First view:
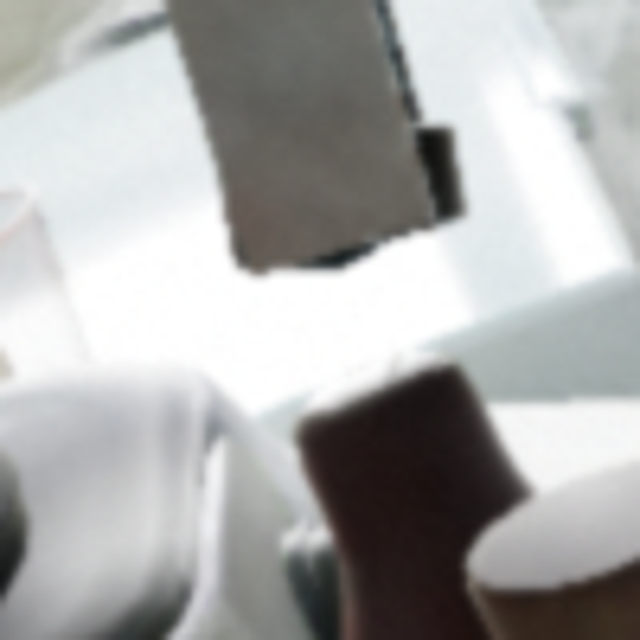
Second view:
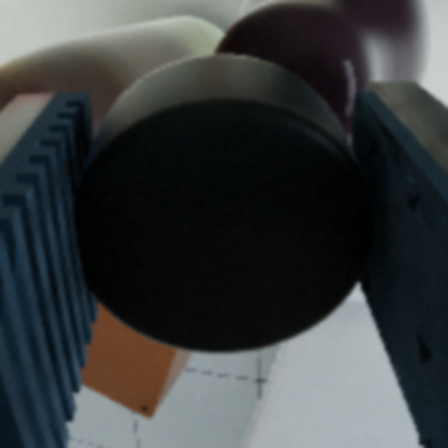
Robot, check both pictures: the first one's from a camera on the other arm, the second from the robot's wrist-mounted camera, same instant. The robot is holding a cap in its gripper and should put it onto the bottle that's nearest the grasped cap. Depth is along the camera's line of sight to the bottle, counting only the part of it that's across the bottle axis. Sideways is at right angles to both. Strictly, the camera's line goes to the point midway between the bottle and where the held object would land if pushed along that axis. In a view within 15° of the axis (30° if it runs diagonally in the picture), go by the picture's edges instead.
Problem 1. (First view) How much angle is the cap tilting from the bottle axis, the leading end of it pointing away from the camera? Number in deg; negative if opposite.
-18

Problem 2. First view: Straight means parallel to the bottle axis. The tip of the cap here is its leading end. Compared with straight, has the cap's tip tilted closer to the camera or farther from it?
Closer to the camera.

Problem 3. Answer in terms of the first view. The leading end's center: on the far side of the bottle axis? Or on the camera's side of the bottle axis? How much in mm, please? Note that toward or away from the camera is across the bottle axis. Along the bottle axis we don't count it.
camera's side, 3.0 mm

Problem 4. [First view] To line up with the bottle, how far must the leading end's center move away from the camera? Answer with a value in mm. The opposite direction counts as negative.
3.0

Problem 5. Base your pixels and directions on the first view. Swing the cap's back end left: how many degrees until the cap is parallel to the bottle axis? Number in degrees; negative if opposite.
13

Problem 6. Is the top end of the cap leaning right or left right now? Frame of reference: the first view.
Right

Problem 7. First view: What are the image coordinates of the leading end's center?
(351, 243)

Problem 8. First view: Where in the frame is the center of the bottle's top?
(367, 384)

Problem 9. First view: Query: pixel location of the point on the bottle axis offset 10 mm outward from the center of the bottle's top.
(341, 329)

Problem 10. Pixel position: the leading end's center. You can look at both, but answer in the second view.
(220, 176)

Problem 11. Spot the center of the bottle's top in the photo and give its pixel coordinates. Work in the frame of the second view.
(280, 90)

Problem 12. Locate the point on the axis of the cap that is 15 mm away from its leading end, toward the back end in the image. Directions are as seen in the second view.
(224, 249)

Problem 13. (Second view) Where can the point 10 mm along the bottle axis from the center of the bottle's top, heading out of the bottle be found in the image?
(264, 104)

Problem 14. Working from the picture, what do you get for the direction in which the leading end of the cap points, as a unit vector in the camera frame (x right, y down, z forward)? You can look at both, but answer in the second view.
[-0.05, -0.38, 0.92]

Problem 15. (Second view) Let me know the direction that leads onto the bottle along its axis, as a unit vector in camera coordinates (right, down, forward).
[0.28, -0.20, 0.94]

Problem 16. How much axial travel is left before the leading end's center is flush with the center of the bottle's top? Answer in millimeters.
23.1 mm

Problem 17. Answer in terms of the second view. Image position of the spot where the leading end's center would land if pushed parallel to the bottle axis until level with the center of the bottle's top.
(265, 130)

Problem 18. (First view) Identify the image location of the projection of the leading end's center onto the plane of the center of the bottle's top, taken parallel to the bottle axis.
(411, 371)

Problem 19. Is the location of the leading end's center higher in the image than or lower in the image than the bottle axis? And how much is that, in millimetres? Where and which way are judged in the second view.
lower, 6.4 mm

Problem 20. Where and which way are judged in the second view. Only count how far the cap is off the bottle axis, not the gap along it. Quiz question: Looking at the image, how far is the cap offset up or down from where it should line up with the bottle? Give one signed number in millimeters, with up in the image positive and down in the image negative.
-6.4 mm

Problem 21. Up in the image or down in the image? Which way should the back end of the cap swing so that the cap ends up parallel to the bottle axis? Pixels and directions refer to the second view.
up
